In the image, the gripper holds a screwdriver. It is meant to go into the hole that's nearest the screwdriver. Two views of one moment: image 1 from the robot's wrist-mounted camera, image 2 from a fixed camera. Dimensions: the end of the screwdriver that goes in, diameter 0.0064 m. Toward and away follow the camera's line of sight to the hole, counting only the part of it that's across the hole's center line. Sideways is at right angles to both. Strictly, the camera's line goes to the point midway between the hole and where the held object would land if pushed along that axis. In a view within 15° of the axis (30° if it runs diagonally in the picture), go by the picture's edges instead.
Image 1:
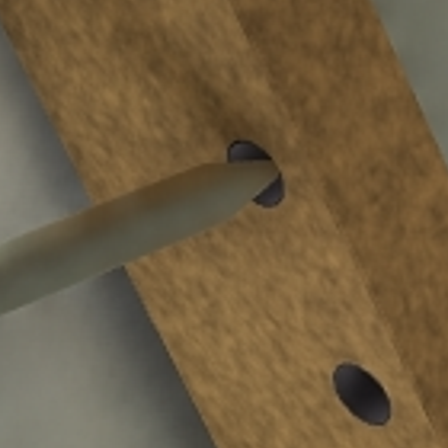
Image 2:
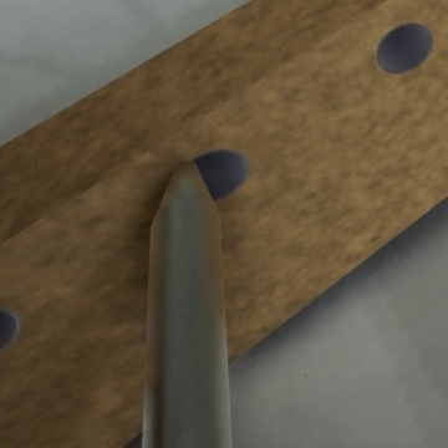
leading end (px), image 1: [272, 169]
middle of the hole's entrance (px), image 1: [255, 173]
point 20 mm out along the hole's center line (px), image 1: [122, 270]
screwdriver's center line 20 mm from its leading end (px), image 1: [117, 232]
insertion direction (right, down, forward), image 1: [0.70, -0.48, 0.53]
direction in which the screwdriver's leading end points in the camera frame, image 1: [0.79, -0.31, 0.52]
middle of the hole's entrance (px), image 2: [213, 176]
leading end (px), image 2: [185, 166]
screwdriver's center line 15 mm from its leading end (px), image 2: [187, 280]
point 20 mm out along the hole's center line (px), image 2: [251, 302]
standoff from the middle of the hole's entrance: 1.2 mm
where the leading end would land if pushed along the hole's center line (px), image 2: [183, 160]
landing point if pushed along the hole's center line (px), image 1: [280, 163]

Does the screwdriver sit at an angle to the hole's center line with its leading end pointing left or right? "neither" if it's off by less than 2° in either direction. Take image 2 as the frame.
right

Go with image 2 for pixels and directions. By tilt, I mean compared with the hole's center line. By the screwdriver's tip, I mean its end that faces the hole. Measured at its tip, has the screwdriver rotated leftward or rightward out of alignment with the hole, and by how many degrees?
Rightward, 9°

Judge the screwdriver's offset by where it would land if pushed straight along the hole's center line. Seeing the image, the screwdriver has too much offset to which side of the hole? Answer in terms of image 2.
The left

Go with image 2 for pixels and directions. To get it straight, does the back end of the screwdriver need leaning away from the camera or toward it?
Toward the camera

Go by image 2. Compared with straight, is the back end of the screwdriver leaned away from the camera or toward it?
Away from the camera

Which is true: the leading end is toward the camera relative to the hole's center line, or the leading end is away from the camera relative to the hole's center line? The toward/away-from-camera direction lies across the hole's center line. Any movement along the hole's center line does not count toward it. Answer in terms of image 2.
toward

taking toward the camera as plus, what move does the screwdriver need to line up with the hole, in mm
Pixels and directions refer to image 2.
-4.0 mm

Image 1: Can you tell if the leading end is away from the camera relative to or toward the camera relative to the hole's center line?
toward
